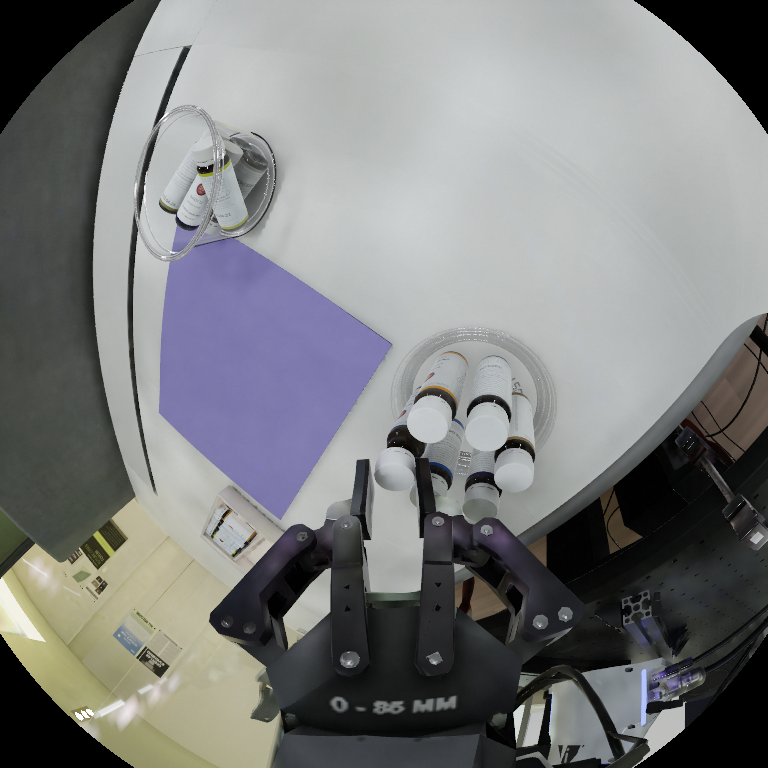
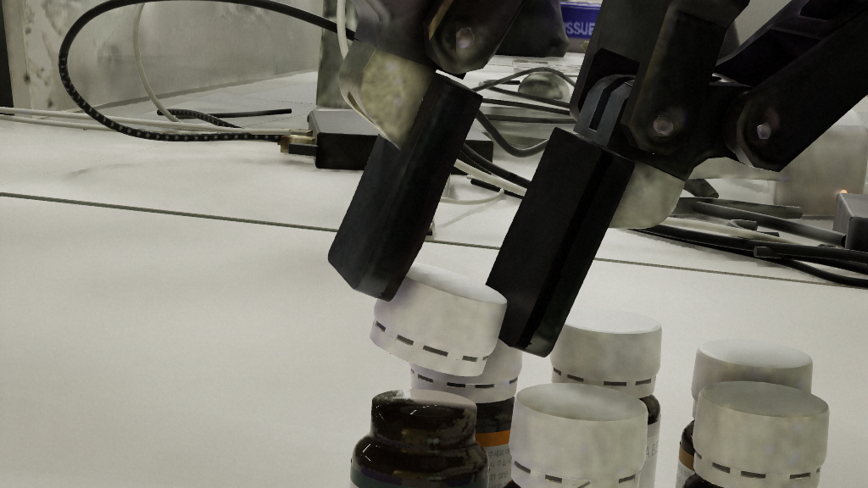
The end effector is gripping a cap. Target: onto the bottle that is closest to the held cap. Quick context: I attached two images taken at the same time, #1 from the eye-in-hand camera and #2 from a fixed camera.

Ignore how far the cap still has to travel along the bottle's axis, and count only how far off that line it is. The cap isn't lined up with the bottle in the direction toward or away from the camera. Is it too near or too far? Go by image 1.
Too near
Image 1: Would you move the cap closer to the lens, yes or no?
No
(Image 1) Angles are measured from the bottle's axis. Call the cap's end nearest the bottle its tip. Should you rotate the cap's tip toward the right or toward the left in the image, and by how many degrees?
Toward the right, 14°
